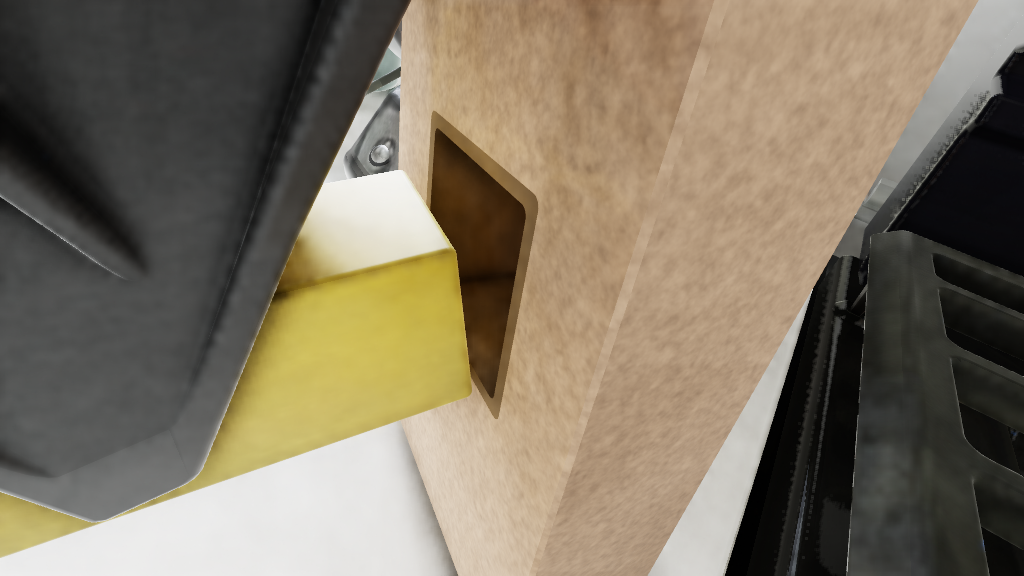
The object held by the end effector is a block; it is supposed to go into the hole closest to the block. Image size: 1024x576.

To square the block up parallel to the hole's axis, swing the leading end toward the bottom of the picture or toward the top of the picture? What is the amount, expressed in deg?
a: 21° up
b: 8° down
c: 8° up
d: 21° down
b
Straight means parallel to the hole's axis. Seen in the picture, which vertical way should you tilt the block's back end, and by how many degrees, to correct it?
Up, 8°
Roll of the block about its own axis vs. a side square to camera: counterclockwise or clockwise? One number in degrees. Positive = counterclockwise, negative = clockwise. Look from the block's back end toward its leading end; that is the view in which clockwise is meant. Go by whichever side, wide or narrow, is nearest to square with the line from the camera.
-36
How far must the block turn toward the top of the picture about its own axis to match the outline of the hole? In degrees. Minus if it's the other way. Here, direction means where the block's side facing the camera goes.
0
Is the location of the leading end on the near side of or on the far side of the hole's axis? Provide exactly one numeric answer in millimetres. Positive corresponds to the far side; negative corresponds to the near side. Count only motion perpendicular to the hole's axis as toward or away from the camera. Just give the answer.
3.6
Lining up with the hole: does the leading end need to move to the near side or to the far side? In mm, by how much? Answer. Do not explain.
near side, 3.6 mm
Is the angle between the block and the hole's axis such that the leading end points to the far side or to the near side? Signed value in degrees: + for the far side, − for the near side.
-9
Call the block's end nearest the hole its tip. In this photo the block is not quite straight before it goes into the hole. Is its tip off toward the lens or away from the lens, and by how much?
Toward the lens, 9°
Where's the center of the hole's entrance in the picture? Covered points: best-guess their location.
[462, 257]
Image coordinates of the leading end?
[438, 278]
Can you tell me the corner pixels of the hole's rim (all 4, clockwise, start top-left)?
[435, 125], [527, 209], [492, 402], [425, 286]
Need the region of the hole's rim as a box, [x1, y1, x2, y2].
[425, 125, 527, 402]
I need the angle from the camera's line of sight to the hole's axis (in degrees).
69°
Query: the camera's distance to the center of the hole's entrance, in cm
7.5 cm
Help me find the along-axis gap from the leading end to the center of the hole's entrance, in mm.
3.0 mm
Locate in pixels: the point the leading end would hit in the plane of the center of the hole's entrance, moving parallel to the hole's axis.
[456, 276]
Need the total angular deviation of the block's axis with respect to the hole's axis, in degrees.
11°
